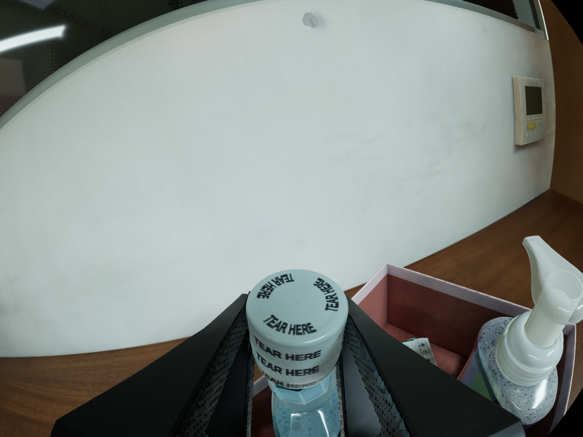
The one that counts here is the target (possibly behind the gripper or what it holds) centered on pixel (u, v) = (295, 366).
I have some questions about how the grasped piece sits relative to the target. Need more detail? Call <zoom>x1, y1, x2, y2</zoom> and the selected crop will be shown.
<zoom>200, 267, 370, 437</zoom>
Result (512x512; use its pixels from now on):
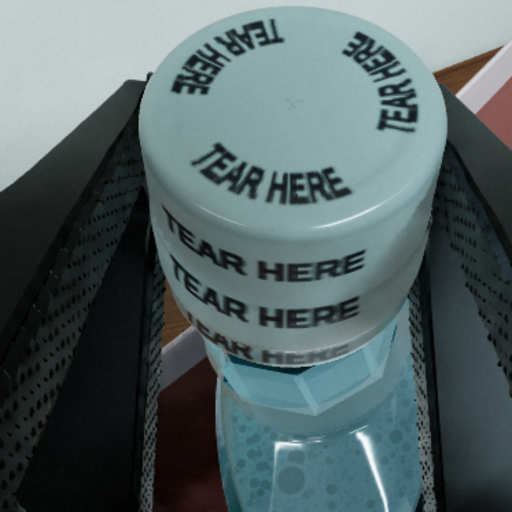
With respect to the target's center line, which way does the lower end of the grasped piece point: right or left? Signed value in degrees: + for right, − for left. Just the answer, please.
-11
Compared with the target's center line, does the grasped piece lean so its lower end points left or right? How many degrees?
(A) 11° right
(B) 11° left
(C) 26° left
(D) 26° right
B
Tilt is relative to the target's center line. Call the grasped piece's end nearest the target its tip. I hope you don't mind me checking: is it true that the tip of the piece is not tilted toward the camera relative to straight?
Yes
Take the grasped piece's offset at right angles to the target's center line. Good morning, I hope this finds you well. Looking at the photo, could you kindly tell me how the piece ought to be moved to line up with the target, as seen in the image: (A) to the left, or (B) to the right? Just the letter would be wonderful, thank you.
A
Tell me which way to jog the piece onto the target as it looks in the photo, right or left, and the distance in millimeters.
Left, 2 millimeters
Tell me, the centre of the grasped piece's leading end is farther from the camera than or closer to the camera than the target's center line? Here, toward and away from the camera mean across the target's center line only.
farther
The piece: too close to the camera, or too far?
Too far
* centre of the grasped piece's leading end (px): (290, 260)
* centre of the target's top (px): (288, 298)
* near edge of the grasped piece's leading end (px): (333, 363)
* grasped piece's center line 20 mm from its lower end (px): (292, 174)
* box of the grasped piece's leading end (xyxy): [168, 166, 412, 369]
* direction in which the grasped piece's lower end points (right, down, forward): [0.01, 0.86, 0.51]
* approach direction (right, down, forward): [0.23, 0.87, 0.43]
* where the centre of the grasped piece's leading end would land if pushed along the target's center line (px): (296, 275)
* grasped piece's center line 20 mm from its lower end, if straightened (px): (252, 166)
